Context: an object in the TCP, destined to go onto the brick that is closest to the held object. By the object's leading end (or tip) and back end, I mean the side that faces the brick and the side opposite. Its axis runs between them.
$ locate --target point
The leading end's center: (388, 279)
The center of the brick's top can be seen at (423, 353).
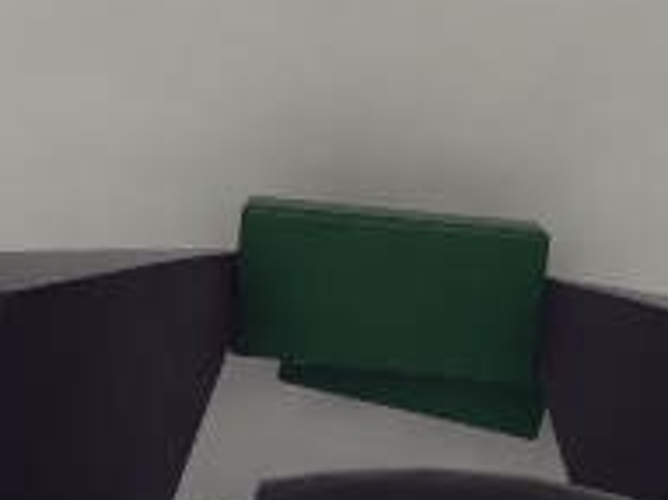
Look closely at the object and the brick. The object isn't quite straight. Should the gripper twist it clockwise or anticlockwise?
clockwise
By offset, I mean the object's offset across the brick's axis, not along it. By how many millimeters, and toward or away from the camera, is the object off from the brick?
15.7 mm toward the camera.
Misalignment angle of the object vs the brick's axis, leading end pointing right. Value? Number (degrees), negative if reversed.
-1
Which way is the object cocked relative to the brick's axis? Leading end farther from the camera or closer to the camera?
Farther
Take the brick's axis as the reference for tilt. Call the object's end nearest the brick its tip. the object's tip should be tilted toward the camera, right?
yes
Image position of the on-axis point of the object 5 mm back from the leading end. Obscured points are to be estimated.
(388, 291)
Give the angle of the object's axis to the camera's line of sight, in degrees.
18 degrees
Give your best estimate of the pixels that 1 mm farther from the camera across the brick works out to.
6.0
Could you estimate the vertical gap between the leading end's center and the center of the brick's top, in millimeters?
7.1 mm
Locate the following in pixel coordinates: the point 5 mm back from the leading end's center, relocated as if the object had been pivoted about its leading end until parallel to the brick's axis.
(388, 295)
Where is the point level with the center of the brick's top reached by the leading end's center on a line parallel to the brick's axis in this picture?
(387, 259)
